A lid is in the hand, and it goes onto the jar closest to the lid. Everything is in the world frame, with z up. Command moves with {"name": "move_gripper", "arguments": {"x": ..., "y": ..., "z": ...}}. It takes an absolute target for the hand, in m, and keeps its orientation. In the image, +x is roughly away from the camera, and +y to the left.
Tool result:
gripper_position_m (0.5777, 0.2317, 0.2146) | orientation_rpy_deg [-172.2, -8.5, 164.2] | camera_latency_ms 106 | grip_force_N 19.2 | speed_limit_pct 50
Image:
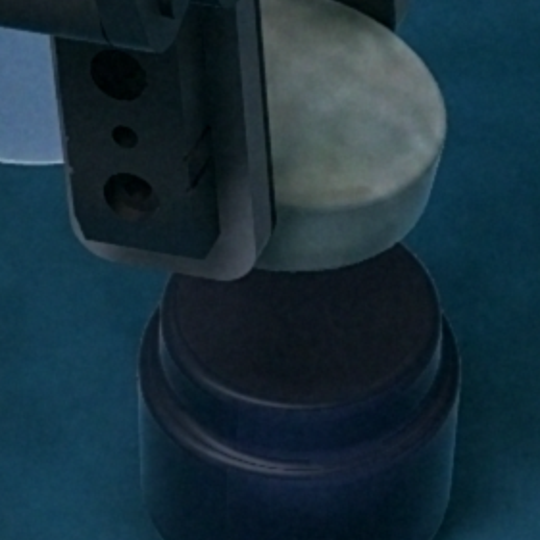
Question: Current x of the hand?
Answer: 0.5777 m
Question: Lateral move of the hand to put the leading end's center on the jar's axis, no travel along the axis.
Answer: {"name": "move_gripper", "arguments": {"x": 0.5847, "y": 0.2268, "z": 0.2146}}
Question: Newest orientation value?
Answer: [-172.2, -8.5, 164.2]
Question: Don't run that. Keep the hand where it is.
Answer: {"name": "move_gripper", "arguments": {"x": 0.5777, "y": 0.2317, "z": 0.2146}}
